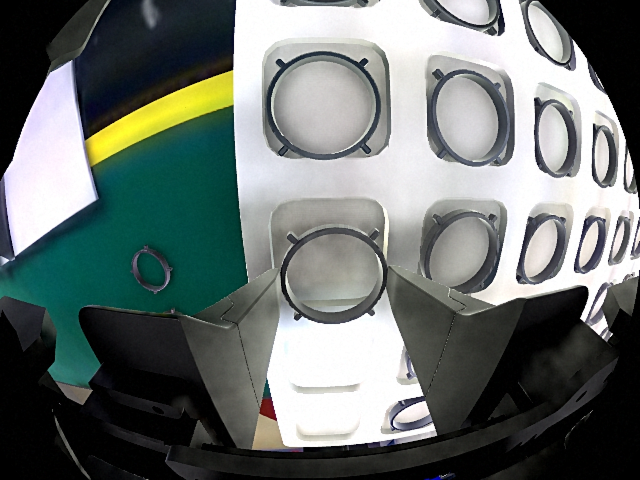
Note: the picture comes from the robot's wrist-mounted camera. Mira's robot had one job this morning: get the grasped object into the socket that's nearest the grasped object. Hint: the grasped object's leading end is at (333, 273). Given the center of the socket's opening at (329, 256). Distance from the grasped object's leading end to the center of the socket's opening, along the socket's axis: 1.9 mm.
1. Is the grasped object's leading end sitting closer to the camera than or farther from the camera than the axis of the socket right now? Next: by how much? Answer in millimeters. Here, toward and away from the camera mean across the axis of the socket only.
7.7 mm farther
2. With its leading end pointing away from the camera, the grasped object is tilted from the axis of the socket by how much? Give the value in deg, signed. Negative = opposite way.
1
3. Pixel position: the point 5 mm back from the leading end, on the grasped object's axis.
(334, 278)
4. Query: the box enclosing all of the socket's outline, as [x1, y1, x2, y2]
[266, 196, 390, 308]
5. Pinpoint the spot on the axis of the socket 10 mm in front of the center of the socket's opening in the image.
(331, 265)
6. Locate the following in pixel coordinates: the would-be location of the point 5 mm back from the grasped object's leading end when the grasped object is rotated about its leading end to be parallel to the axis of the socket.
(334, 278)
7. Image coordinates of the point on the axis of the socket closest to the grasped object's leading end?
(330, 258)
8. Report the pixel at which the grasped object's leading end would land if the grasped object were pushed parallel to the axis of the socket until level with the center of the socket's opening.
(333, 271)
